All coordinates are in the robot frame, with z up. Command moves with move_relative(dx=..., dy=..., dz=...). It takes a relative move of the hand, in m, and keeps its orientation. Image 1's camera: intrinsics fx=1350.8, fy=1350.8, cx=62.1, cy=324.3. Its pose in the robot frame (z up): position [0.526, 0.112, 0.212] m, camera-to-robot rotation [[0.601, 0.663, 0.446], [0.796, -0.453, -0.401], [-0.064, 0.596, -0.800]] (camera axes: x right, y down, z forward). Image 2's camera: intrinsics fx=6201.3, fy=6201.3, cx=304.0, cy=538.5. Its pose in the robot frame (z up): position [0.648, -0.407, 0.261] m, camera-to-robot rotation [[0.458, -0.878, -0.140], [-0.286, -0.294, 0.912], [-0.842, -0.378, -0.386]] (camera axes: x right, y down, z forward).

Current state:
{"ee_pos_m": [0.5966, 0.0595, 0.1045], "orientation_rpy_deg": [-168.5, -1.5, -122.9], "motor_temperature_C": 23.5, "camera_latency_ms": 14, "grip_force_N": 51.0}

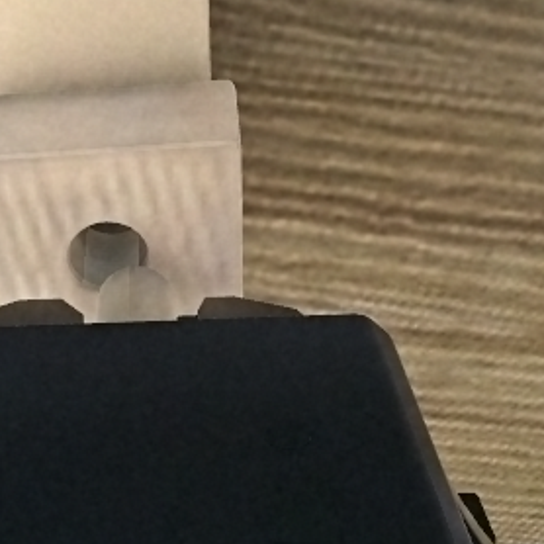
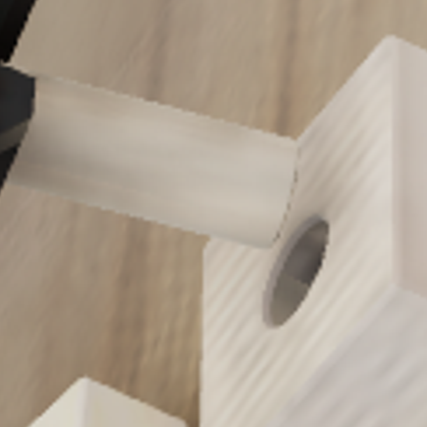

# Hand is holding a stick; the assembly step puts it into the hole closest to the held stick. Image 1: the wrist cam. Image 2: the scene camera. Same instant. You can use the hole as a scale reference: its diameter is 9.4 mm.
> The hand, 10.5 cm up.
move_relative(dx=0.0000, dy=0.0000, dz=0.1050)

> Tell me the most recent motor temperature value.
23.5 C
